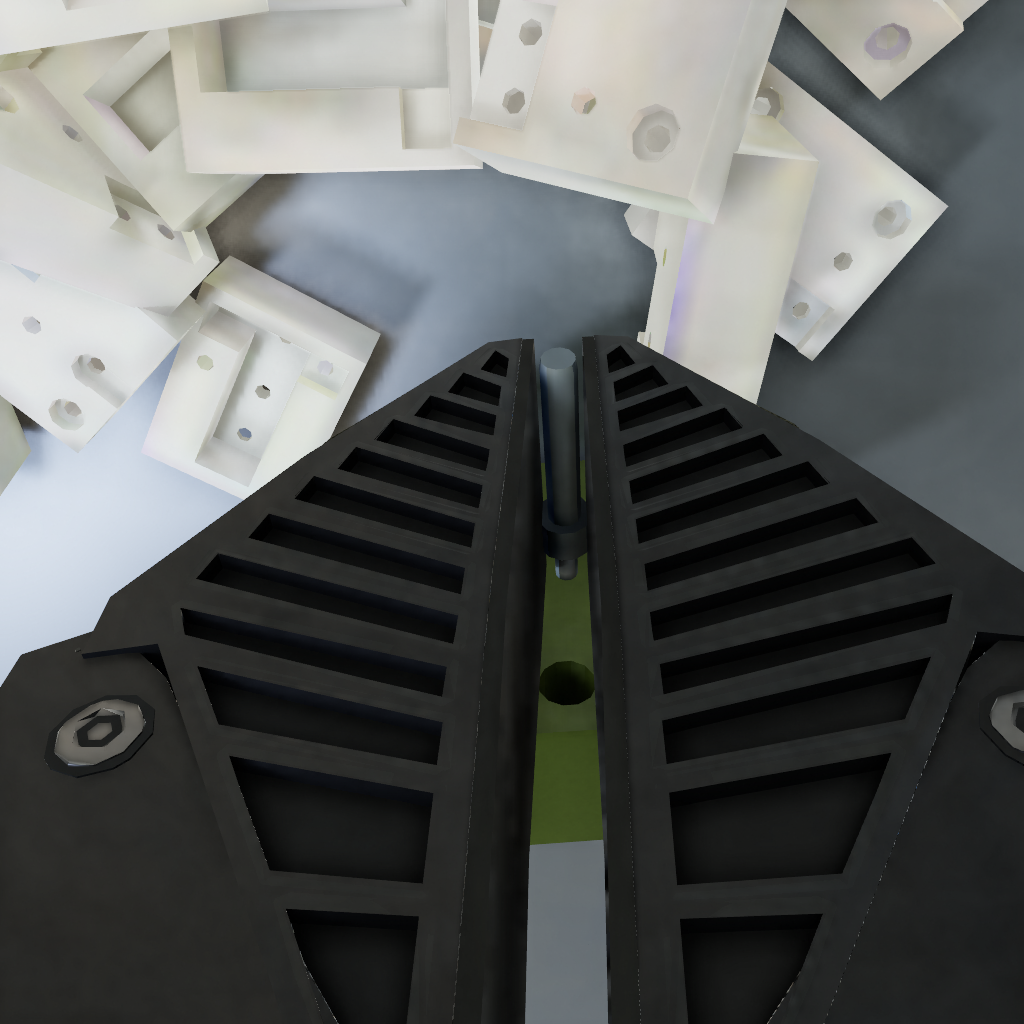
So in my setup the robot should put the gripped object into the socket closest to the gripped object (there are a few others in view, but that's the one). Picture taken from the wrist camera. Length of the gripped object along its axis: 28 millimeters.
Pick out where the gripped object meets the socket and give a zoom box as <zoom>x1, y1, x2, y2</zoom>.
<zoom>230, 330, 820, 920</zoom>
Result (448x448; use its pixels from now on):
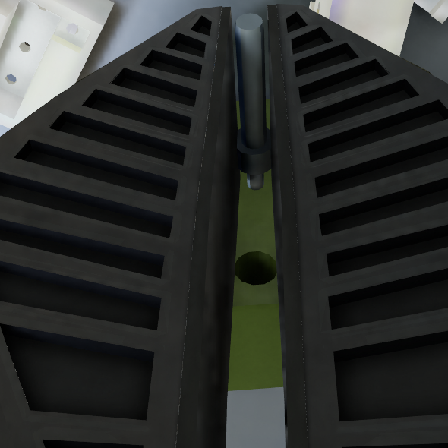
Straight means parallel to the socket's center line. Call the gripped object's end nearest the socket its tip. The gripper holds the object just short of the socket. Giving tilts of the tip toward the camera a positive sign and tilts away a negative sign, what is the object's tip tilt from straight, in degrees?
-9°
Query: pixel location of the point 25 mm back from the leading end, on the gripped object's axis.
(251, 43)
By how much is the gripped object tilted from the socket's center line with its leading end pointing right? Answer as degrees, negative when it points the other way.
1
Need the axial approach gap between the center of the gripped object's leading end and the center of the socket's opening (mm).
23.8 mm
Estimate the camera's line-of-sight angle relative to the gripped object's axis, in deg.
42°
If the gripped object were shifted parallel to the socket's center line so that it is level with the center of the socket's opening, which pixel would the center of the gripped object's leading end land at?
(255, 296)
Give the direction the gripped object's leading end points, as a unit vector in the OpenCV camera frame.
[0.06, 0.72, 0.69]
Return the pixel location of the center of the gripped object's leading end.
(255, 183)
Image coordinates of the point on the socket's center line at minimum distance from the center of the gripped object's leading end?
(256, 156)
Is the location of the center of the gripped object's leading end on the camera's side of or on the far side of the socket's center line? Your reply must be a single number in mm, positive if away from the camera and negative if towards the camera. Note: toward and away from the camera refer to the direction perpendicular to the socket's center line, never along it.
-6.5
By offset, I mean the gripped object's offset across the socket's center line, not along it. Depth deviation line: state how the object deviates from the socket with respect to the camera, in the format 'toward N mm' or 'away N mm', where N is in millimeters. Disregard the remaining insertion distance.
toward 6.5 mm
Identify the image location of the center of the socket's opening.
(255, 267)
